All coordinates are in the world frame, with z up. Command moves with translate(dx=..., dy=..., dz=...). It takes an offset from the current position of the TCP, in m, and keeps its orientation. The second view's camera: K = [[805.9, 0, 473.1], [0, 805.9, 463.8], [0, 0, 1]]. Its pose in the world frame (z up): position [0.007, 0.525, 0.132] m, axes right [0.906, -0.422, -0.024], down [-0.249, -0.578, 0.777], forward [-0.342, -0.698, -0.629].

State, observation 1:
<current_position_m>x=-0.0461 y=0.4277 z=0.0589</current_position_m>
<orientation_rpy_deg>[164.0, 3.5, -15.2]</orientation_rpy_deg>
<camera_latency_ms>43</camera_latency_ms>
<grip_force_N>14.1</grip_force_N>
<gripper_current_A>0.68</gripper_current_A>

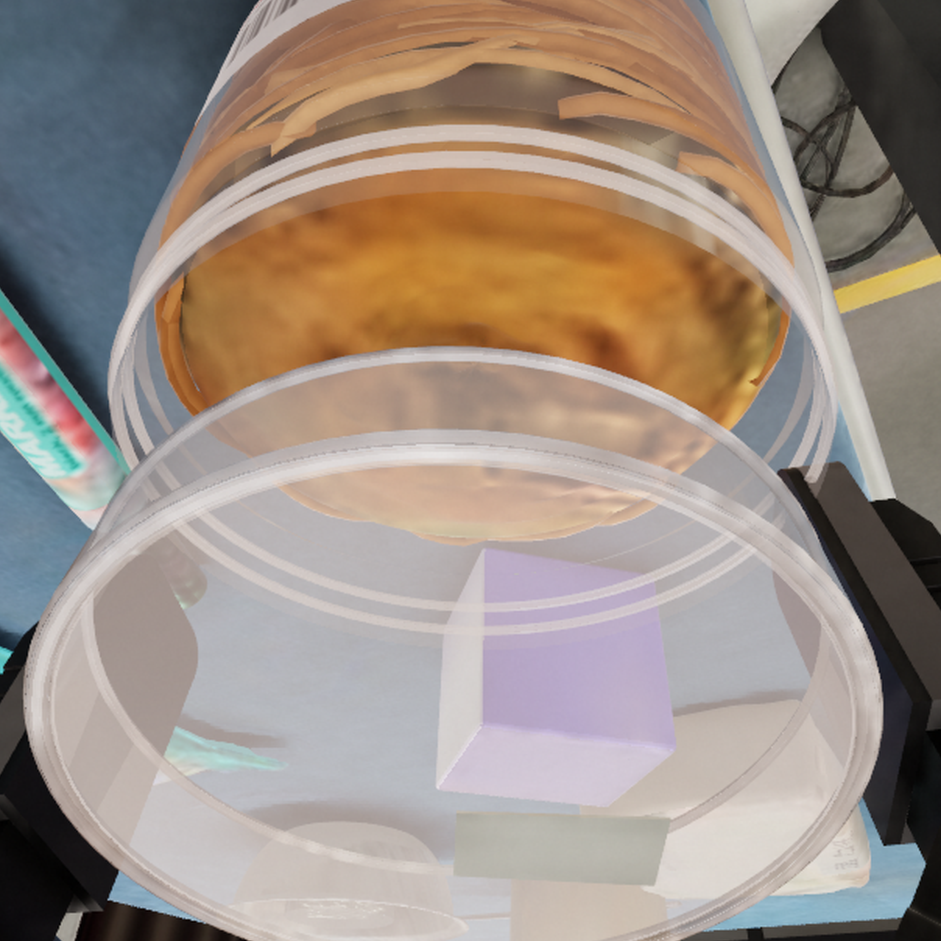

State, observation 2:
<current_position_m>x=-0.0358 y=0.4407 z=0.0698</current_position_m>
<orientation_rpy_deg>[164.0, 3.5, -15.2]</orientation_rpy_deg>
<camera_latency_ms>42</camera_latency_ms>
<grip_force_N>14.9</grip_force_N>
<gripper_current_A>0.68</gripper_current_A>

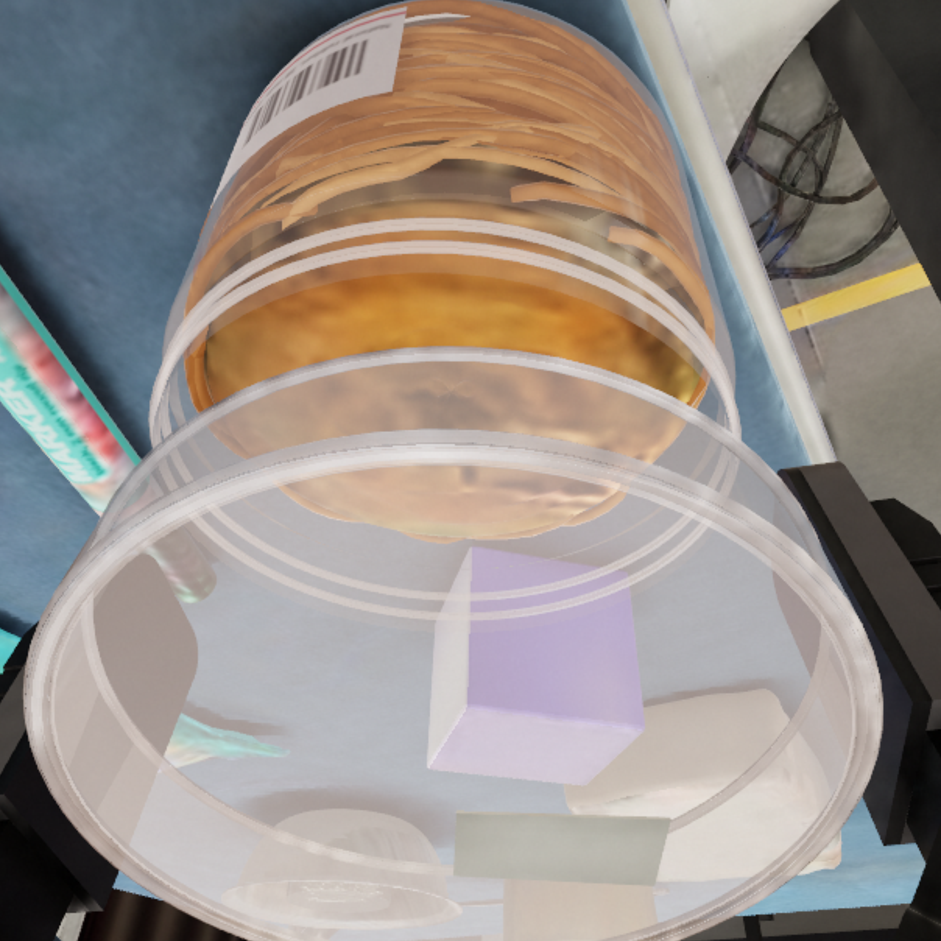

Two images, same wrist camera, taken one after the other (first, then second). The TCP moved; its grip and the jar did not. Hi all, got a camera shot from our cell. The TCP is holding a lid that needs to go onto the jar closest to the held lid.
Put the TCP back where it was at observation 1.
translate(dx=-0.0103, dy=-0.0130, dz=-0.0109)
